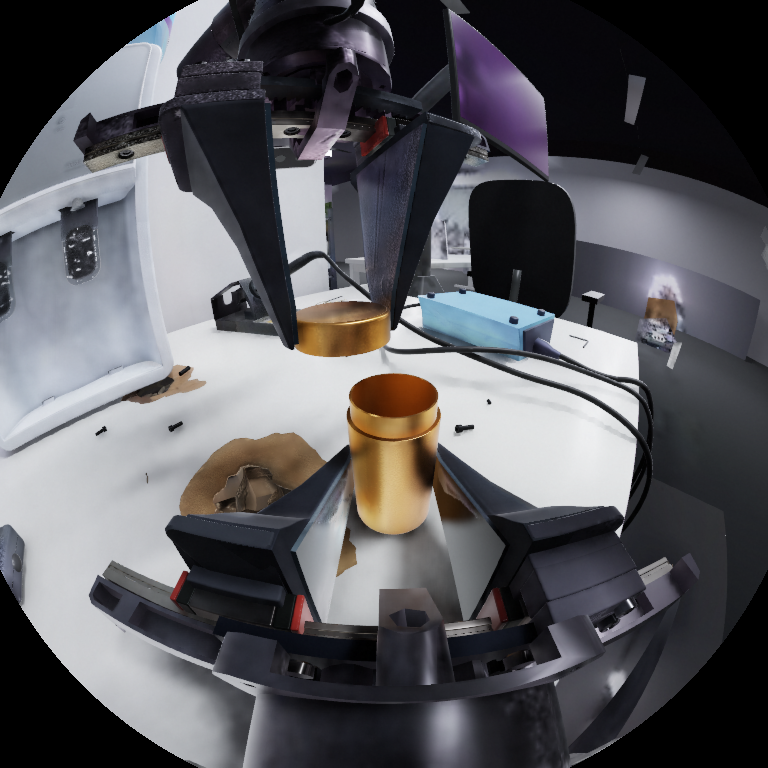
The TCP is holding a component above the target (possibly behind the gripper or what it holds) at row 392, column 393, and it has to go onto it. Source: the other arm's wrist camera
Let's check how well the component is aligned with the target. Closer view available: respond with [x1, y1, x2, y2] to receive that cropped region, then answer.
[210, 230, 500, 520]
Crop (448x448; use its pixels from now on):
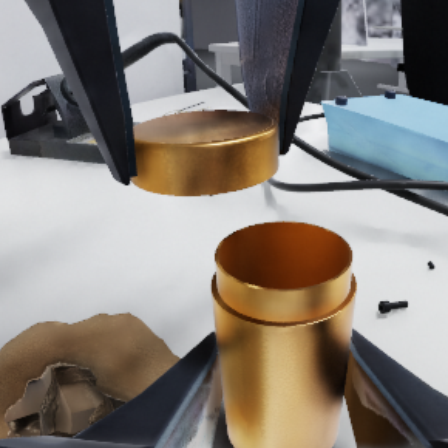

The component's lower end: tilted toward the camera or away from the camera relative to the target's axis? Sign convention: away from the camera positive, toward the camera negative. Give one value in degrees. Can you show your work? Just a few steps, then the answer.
Lower end at (204, 168)
10 mm back along its center line: (201, 125)
If it were straight, that would be at (201, 125)
The difference has a component of 0.1 px away from the camera
At about 1.15 px/mm, that's 0.1 / 1.15 = 0.1 mm
Its rear end leans asin(0.1 / 10) = 1° that way, so its lower end points toward the camera
So: -1

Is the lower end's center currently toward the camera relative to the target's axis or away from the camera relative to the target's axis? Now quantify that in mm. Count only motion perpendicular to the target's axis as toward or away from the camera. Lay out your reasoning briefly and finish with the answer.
Lower end at (204, 168), target at (283, 251)
Gap along the axis ≈ 16.4 mm
Pushed straight on, it lands at (209, 233)
Its miss has a component of 21.6 px away from the camera
Scale that way ≈ 2.1 px/mm
Offset = 21.6 / 2.1 = 10.3 mm
So: away, 10.3 mm

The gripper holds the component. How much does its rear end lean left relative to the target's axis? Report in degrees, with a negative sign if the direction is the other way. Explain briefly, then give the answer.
Lower end at (204, 168)
10 mm back along its center line: (201, 125)
If it were straight, that would be at (201, 125)
The difference has a component of 0.0 px right
At about 4.6 px/mm, that's 0.0 / 4.6 = 0.0 mm
Its rear end leans asin(0.0 / 10) = 0° that way
So: 0
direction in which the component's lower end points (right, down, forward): [0.02, 0.89, 0.46]
